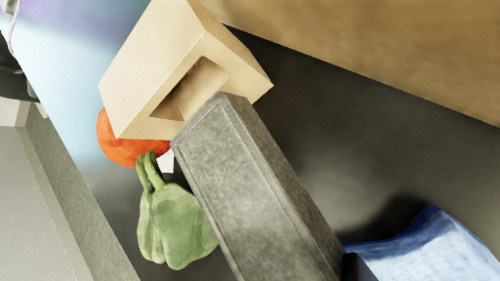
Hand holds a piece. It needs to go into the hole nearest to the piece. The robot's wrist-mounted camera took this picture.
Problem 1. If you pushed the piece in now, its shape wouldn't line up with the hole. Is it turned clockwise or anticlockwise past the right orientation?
It's turned anticlockwise past it.
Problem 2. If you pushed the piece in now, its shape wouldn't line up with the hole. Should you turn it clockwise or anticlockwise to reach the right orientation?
Turn it clockwise.
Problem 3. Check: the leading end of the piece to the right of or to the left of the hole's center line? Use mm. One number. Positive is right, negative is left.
2
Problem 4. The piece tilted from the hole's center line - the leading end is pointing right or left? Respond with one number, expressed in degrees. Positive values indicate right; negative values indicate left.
-1.6
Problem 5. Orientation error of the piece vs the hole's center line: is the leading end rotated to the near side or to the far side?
near side
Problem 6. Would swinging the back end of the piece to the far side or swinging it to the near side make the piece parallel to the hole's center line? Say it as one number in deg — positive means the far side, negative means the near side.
-4.1
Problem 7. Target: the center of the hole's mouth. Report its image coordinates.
(191, 94)
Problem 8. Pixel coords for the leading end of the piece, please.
(207, 118)
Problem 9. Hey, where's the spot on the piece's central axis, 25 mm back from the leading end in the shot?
(226, 151)
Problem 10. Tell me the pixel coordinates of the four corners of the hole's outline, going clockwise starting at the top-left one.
(202, 54), (233, 74), (184, 122), (147, 116)
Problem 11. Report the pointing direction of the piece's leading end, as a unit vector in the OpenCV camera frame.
[-0.51, -0.83, 0.21]
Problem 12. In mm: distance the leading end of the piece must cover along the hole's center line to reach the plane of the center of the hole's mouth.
21 mm
